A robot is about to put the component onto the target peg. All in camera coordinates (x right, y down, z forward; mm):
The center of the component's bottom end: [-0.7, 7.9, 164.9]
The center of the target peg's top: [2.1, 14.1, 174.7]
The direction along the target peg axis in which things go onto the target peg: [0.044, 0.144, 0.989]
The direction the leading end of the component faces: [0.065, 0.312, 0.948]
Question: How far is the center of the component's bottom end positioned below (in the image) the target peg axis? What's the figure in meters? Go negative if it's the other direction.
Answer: -0.0047
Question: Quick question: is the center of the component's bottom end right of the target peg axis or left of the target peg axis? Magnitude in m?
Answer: left, 0.0024 m
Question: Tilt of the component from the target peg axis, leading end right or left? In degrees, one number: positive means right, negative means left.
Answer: 1
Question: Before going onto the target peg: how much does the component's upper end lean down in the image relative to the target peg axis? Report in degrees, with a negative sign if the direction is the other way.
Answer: -10
